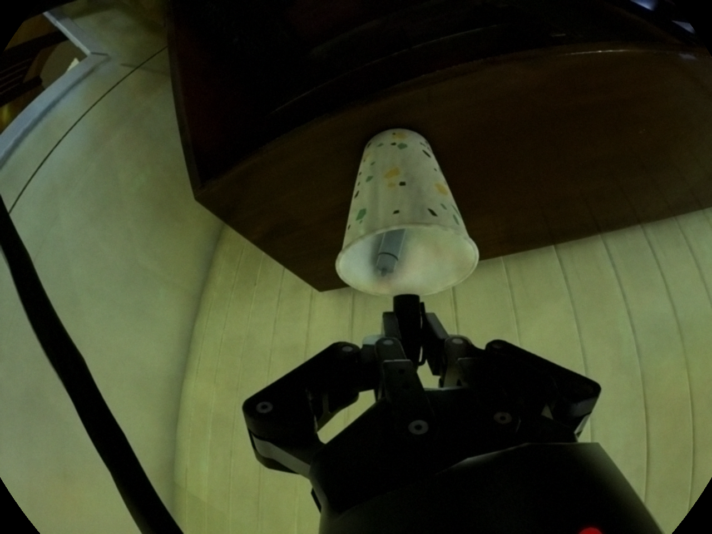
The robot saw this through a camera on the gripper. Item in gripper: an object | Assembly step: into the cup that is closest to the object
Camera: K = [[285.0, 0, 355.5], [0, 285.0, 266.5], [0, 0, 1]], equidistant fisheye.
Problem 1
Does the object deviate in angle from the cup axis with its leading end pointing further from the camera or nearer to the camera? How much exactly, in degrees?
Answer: nearer, 8 degrees

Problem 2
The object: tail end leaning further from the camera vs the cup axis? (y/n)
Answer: yes

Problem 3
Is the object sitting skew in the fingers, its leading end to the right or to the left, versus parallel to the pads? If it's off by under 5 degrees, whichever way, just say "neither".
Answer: neither

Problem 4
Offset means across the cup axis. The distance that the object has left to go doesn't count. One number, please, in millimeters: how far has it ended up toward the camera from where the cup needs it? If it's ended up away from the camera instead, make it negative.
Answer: -9.4 mm

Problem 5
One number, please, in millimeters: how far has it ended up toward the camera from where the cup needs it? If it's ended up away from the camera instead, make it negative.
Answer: -9.4 mm

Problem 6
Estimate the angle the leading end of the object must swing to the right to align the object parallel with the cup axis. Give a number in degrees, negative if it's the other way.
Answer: 0
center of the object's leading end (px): [406, 297]
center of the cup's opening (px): [407, 268]
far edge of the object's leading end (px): [406, 301]
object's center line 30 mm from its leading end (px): [407, 345]
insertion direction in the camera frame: [0.04, -0.87, 0.50]
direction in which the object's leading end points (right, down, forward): [0.02, -0.93, 0.37]
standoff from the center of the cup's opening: 15.4 mm
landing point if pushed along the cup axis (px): [405, 276]
